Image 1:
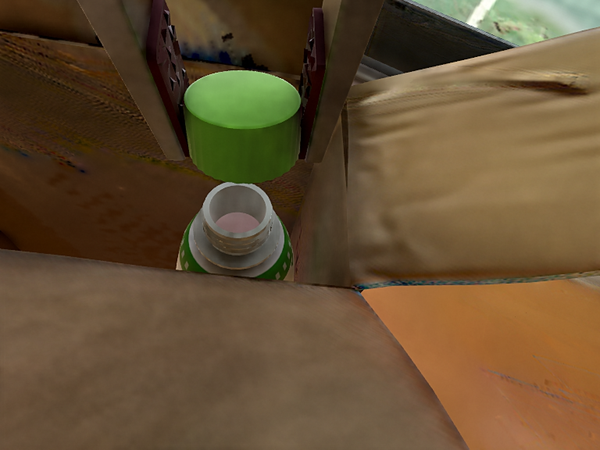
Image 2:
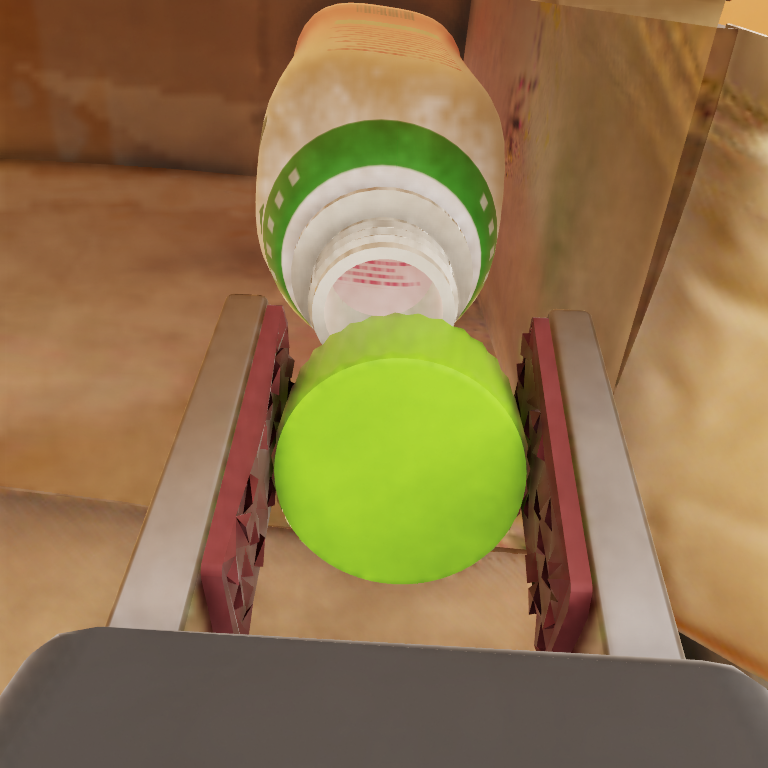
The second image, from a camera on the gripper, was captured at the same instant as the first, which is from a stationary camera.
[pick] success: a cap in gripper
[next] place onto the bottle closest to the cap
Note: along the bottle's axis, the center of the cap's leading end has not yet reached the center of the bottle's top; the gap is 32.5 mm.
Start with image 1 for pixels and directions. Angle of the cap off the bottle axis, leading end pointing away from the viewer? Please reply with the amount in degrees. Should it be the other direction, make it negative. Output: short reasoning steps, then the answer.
If it were straight, the cap would be seen about 42° from end-on
It's seen about 54° from end-on
Its tail end leans 54 - 42 = 12° away from the viewer, so its leading end points toward the viewer
=> -12
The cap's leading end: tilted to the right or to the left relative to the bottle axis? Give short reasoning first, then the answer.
Leading end at (245, 148)
10 mm back along its center line: (244, 117)
If it were straight, that would be at (246, 122)
The difference has a component of 2.3 px to the left
At about 3.78 px/mm, that's 2.3 / 3.78 = 0.6 mm
Its tail end leans asin(0.6 / 10) = 3° that way, so its leading end points to the right
=> Right
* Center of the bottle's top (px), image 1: (238, 208)
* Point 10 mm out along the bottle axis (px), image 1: (238, 192)
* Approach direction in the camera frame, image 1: [-0.15, 0.50, 0.85]
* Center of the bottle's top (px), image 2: (383, 314)
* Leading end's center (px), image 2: (401, 423)
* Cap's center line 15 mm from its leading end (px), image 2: (399, 473)
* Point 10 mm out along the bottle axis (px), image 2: (384, 342)
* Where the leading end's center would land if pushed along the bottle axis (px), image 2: (394, 314)
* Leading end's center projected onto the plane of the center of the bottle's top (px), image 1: (243, 208)
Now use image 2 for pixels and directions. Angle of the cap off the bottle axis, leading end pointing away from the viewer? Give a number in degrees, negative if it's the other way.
12
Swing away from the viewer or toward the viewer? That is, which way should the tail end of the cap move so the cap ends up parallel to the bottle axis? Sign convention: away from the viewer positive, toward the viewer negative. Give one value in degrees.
12
